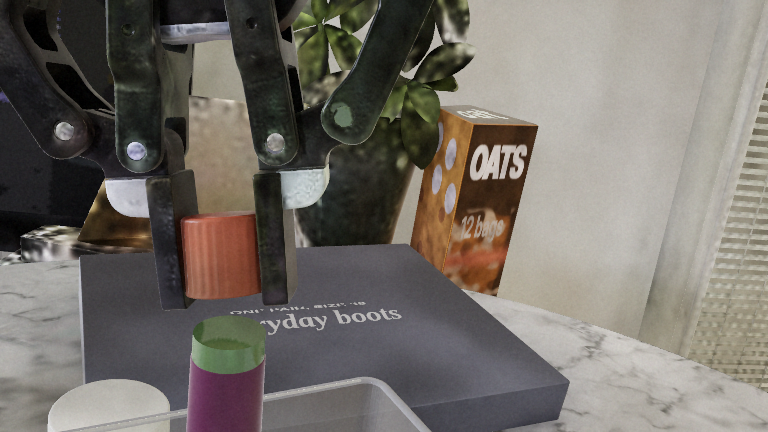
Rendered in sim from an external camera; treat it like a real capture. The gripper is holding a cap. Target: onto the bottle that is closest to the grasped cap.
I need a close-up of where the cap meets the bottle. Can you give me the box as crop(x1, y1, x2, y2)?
crop(100, 170, 320, 390)
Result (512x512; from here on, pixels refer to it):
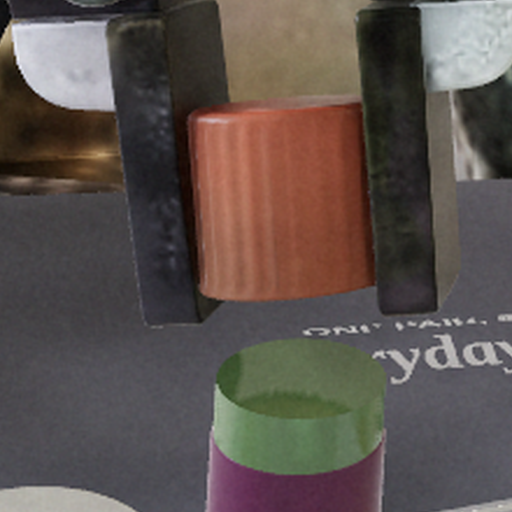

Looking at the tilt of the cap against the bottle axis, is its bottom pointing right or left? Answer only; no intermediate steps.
right

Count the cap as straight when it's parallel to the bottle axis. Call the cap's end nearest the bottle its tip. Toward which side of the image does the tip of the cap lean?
Right

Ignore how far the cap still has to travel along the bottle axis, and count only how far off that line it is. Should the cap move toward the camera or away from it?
toward

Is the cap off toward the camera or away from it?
away

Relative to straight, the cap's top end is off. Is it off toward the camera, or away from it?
away

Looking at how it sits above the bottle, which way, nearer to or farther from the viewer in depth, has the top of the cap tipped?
Away from the viewer
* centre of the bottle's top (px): (302, 376)
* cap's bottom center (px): (301, 281)
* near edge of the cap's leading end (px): (296, 300)
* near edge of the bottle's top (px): (300, 419)
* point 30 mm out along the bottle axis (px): (315, 149)
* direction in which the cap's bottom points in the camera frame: [0.05, 1.00, 0.09]
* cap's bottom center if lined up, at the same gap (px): (307, 286)
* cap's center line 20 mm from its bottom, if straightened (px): (309, 126)
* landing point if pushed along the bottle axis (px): (296, 371)
